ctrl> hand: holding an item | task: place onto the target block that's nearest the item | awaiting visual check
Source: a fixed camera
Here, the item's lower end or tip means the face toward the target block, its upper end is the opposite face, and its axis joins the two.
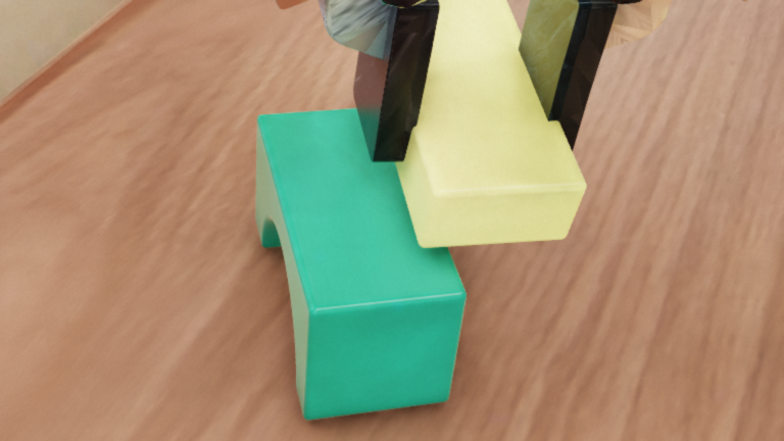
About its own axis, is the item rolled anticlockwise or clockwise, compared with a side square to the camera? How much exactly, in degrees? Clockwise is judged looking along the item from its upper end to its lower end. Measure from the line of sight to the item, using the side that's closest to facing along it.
anticlockwise, 22°
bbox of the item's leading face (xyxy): [358, 39, 567, 251]

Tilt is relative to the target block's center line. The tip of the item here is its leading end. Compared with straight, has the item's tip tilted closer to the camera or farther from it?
Farther from the camera.

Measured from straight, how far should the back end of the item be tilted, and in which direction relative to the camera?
6°, away from the camera
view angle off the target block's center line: 51°

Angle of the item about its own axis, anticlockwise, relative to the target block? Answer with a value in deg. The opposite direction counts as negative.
-1

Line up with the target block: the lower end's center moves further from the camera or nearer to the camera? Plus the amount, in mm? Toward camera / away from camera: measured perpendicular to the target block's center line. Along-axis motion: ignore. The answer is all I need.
nearer, 16 mm

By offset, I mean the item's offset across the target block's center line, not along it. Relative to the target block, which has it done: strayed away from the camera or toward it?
away
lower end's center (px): (455, 135)
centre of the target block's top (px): (353, 196)
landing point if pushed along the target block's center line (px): (452, 157)
